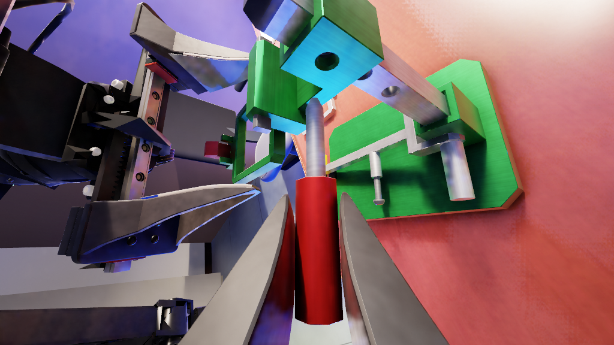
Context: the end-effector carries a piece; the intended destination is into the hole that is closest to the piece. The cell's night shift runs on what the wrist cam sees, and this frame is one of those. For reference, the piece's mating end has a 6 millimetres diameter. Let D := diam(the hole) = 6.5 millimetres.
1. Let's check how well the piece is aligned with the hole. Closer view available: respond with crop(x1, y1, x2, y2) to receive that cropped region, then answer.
crop(220, 30, 420, 230)
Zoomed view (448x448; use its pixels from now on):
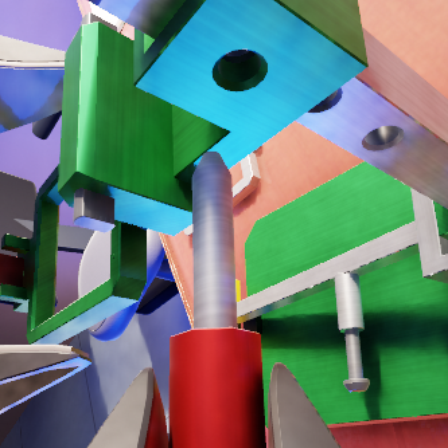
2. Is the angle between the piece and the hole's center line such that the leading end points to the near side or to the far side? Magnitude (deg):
far side, 1 degree
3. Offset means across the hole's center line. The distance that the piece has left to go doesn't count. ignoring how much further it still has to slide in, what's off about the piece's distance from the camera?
it's too far
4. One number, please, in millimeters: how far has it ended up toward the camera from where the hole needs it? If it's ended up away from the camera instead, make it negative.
-2.5 mm
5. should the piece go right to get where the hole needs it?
yes
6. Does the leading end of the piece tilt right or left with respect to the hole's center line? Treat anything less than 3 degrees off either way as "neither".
neither
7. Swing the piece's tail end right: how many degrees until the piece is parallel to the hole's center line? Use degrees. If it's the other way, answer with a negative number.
+1
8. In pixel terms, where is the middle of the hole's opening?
(239, 70)
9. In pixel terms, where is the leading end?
(211, 155)
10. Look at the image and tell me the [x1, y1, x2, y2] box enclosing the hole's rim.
[217, 52, 261, 86]
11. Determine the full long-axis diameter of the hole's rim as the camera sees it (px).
46 px
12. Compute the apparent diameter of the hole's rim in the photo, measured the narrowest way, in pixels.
33 px
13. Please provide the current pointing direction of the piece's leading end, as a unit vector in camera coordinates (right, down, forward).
[-0.01, -0.96, 0.29]
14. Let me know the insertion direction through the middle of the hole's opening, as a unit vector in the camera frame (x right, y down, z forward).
[-0.04, -0.96, 0.28]
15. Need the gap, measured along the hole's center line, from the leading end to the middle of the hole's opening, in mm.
12.8 mm
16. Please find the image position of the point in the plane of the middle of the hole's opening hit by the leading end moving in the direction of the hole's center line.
(207, 85)
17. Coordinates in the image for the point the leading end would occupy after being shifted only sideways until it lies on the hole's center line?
(245, 141)
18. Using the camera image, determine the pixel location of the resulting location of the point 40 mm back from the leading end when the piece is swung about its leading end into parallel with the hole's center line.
(225, 421)
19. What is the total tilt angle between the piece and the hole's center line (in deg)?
2 degrees
